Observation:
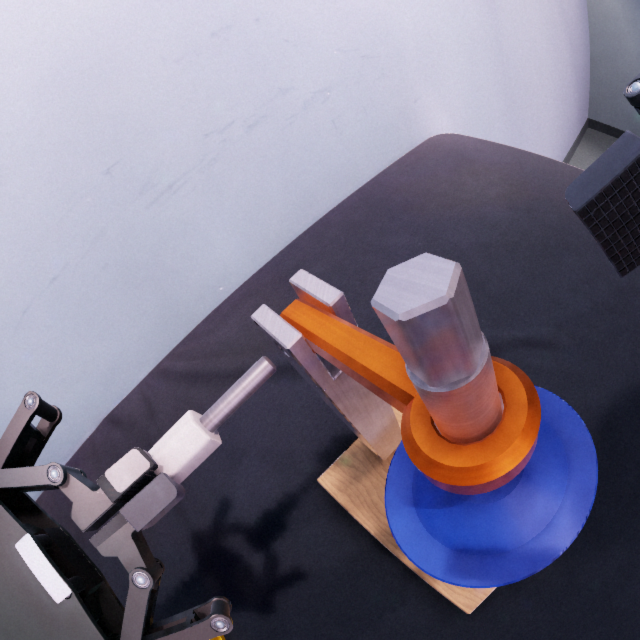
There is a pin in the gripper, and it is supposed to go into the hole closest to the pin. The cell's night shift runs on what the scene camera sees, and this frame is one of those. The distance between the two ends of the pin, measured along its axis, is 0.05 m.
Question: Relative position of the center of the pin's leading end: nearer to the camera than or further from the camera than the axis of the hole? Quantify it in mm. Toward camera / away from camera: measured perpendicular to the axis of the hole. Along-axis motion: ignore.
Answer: Hard to tell from this view: probably between 9.0 mm nearer and 13.0 mm further. I'd look again from closer, or from another side.
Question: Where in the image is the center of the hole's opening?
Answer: x=281, y=348
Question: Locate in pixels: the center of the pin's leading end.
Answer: x=271, y=361
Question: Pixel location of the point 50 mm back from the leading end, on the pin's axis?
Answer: x=161, y=470
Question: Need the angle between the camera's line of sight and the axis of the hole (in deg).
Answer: 87 degrees
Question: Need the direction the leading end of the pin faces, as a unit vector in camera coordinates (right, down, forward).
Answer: [0.69, -0.69, 0.21]
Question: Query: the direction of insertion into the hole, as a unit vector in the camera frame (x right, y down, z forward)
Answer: [0.69, -0.69, 0.21]
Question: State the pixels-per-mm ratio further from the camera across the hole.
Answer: 0.2
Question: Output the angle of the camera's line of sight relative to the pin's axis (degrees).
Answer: 89 degrees
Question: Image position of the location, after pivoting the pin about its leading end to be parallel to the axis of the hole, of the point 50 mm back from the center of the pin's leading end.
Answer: x=162, y=470
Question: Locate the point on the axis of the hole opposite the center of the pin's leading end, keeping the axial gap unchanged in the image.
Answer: x=270, y=360
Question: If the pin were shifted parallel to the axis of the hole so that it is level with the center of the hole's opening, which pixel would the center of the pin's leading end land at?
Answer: x=283, y=349
